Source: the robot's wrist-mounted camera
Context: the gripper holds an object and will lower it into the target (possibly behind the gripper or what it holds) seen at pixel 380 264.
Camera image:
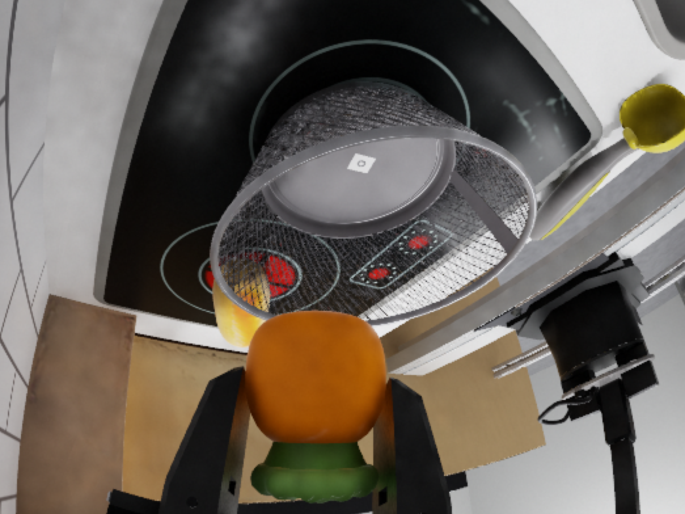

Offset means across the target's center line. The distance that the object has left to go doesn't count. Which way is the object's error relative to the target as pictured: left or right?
Left

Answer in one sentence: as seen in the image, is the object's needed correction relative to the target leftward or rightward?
Its needed correction is rightward.

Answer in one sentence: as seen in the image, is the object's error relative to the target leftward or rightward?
Its error is leftward.

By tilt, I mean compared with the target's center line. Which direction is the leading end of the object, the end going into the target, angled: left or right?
right

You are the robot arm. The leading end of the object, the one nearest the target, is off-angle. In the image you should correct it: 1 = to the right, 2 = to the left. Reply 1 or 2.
2

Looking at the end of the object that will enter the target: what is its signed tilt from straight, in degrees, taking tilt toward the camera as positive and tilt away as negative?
7°

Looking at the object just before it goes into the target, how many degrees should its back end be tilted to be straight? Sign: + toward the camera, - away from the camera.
+7°

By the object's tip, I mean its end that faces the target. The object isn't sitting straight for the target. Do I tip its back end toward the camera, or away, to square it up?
Toward

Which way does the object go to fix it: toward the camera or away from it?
Away from the camera, 15.8 mm.
